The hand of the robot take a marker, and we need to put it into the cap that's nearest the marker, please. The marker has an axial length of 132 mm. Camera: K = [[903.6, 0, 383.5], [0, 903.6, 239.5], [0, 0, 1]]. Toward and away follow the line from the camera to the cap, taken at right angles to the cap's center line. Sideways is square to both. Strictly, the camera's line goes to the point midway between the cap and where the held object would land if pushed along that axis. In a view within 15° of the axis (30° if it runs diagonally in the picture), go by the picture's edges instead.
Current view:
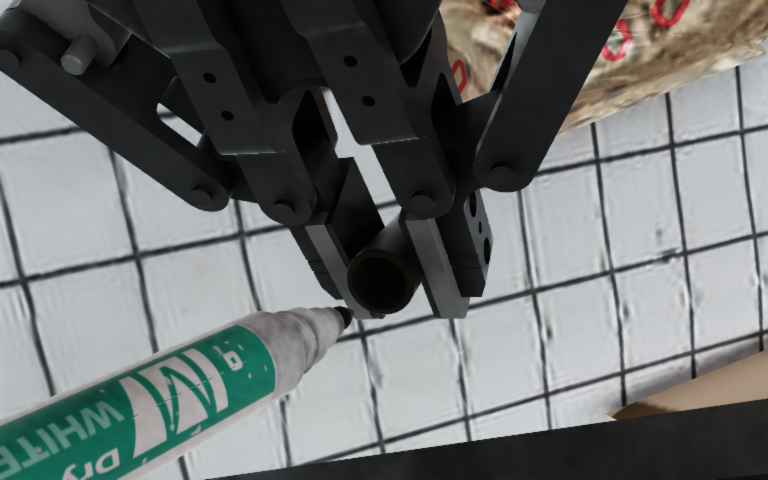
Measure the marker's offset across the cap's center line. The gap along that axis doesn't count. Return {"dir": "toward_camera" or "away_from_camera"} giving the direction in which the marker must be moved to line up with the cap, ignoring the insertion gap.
{"dir": "away_from_camera"}

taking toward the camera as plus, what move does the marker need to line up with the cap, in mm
-2.3 mm

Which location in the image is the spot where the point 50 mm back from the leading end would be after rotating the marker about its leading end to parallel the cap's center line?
(240, 452)

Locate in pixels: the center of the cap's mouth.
(379, 283)

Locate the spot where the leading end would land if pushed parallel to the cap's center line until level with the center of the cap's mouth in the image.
(381, 274)

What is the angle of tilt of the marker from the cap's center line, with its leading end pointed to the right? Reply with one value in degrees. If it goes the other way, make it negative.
14

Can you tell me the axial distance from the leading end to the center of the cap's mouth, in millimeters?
19.4 mm

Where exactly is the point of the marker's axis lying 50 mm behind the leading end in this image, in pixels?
(185, 395)

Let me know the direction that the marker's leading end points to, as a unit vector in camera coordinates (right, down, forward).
[0.49, -0.19, 0.85]

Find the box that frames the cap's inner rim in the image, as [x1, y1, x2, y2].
[351, 256, 406, 309]

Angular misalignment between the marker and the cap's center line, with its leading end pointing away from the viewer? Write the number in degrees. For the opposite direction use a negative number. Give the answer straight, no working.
1

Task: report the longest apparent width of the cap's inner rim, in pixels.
57 px

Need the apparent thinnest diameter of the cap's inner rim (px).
49 px

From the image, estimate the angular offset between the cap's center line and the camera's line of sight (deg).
31 degrees

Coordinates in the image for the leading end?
(351, 312)

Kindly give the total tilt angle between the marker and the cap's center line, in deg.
14 degrees
